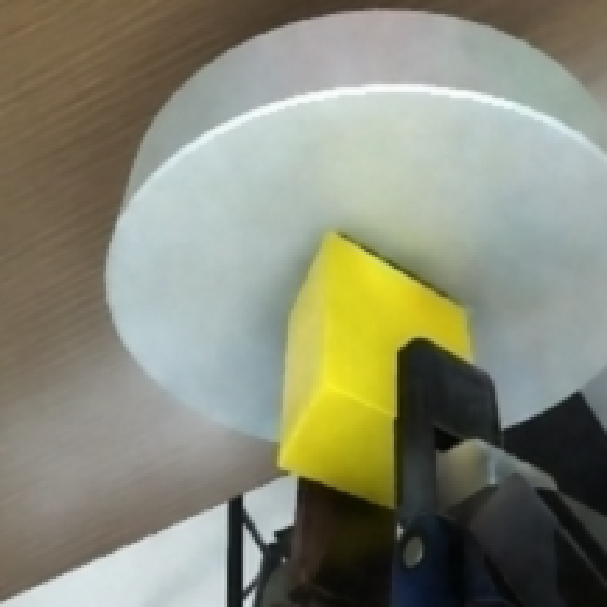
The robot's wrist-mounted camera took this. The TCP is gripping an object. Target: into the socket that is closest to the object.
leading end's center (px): (377, 312)
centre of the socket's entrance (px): (384, 315)
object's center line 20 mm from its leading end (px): (379, 385)
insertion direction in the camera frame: [-0.04, -0.69, 0.72]
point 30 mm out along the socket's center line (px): (391, 428)
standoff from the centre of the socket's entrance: 2.2 mm
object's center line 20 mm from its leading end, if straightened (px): (381, 386)
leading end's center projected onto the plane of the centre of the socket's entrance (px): (376, 304)

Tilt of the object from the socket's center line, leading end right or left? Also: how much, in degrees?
1° right

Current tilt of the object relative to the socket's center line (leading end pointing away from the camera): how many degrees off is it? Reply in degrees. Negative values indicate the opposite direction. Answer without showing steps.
1

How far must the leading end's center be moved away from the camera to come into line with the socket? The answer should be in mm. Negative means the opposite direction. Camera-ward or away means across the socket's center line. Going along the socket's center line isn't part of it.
3.9

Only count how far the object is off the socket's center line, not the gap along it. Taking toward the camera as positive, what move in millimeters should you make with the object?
-3.9 mm
